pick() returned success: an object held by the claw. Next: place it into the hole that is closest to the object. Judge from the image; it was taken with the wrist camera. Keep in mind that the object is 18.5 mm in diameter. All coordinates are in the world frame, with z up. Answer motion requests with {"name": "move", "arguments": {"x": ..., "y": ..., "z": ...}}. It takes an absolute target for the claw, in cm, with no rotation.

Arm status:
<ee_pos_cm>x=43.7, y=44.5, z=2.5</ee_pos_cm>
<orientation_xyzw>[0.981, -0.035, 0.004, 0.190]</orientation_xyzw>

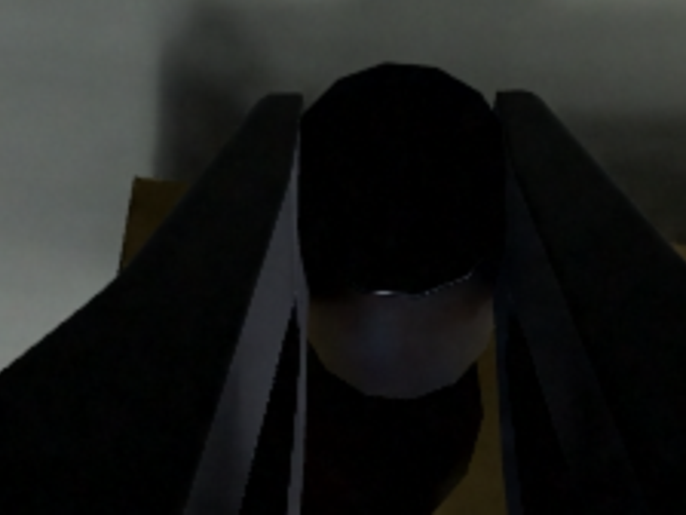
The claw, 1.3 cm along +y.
{"name": "move", "arguments": {"x": 43.7, "y": 45.8, "z": 2.5}}

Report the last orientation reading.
[0.981, -0.035, 0.004, 0.190]
